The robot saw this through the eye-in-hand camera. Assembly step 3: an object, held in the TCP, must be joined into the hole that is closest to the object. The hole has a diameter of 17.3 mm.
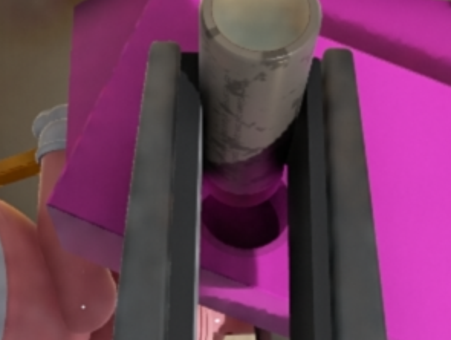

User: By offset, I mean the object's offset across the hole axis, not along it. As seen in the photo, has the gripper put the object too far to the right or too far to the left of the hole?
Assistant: It has put it too far to the left.
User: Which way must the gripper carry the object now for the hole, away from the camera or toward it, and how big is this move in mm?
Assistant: Toward the camera, 1.1 mm.
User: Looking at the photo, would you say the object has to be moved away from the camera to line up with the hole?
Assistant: No
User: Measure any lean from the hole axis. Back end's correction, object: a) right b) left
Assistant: a
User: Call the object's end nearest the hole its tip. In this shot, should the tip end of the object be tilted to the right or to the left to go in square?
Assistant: It should be tilted to the left.
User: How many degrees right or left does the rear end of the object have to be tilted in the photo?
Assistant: 4° right.
